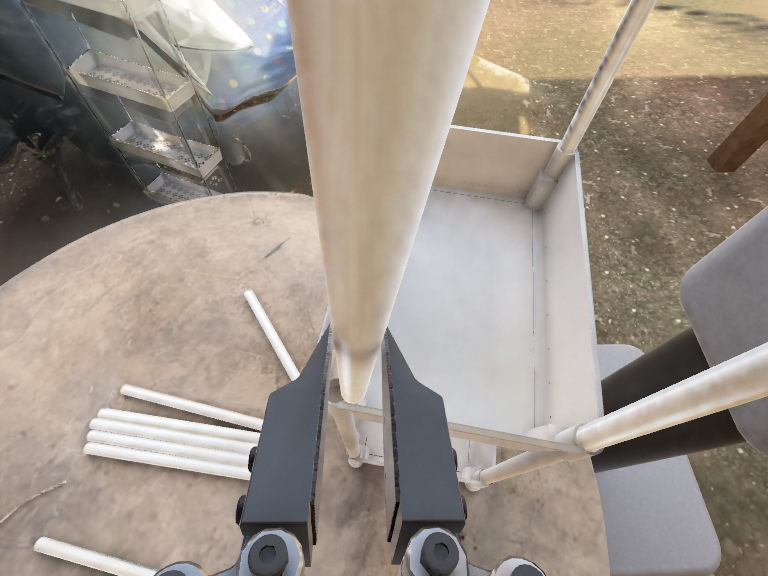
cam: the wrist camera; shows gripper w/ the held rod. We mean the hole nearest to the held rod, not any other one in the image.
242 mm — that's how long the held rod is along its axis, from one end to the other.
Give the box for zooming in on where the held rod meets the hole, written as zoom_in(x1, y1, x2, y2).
zoom_in(300, 340, 400, 440)
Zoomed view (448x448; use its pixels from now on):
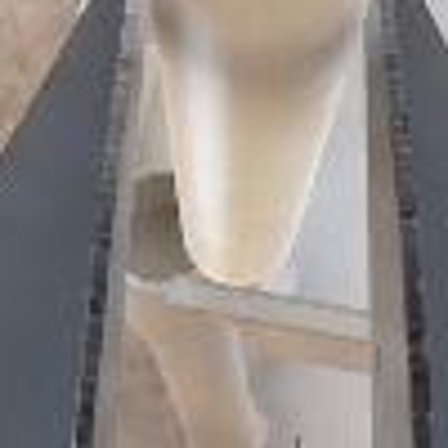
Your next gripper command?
Tilt the held rod's top 9 deg further from the camera, pivoting on its bottom. Move the held rod 9.9 mm to the left and 8.2 mm further from the camera. Then guide it straight in.
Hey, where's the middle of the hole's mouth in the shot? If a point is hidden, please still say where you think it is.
(161, 228)
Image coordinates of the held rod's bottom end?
(239, 227)
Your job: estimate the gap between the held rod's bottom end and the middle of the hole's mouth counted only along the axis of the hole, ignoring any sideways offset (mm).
19.3
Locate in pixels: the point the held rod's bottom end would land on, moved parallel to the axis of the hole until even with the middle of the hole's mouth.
(245, 267)
